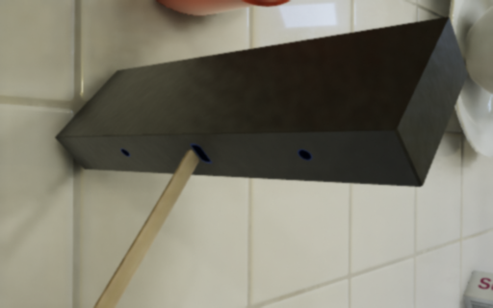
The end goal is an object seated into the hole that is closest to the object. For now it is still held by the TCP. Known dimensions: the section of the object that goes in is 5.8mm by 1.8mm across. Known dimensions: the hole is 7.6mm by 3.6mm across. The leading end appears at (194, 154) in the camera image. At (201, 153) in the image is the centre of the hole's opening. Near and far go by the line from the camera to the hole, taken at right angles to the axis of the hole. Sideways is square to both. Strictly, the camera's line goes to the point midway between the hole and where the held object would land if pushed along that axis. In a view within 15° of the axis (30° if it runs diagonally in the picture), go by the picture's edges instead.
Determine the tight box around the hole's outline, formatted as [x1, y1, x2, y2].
[191, 145, 210, 161]
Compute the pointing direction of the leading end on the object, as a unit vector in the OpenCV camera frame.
[0.39, -0.71, 0.58]
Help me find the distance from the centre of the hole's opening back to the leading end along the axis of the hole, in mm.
2.6 mm
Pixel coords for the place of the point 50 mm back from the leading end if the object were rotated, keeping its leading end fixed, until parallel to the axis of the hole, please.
(96, 289)
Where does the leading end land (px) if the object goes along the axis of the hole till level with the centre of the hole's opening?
(198, 148)
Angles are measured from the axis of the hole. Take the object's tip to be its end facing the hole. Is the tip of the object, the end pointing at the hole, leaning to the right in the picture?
No
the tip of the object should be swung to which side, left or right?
right
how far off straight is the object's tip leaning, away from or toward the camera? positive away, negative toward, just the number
+5°
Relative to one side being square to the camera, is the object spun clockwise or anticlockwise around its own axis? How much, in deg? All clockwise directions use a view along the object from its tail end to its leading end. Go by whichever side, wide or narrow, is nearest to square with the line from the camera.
clockwise, 34°
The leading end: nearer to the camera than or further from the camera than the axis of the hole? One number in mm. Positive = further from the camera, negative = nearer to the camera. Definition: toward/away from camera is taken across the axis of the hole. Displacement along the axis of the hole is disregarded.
-1.5
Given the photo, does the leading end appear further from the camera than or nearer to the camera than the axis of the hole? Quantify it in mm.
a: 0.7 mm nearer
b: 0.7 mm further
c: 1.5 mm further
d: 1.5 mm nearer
d
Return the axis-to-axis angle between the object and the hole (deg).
6°
